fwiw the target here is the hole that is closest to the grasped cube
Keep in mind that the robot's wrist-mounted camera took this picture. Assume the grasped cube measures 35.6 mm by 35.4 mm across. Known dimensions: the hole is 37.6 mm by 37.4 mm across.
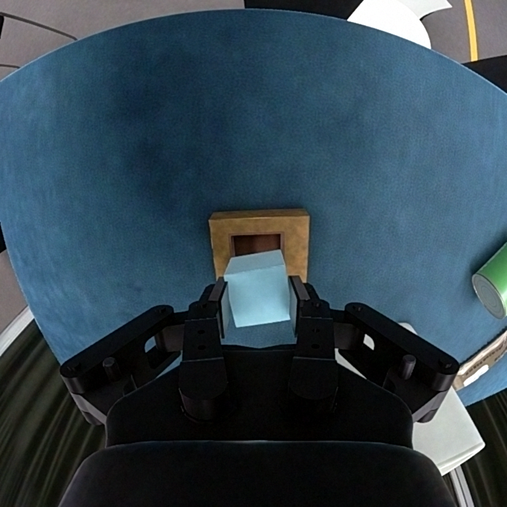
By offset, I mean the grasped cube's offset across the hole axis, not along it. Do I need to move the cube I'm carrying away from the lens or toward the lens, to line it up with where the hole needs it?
I need to move it toward the lens.
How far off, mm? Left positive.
-2 mm
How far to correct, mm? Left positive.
2 mm
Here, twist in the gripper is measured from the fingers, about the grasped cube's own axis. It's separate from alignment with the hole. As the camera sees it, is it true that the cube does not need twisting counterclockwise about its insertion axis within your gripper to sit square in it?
Yes
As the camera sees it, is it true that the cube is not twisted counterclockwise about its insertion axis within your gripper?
No
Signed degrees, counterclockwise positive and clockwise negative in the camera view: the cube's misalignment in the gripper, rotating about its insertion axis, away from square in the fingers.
9°
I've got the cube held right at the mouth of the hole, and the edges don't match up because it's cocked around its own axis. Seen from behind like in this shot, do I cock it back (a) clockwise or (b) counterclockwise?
a
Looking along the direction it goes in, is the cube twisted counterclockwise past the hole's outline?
Yes.
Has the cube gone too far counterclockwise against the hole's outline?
Yes
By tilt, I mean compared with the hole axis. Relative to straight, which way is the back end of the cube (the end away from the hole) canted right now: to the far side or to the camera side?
Camera side
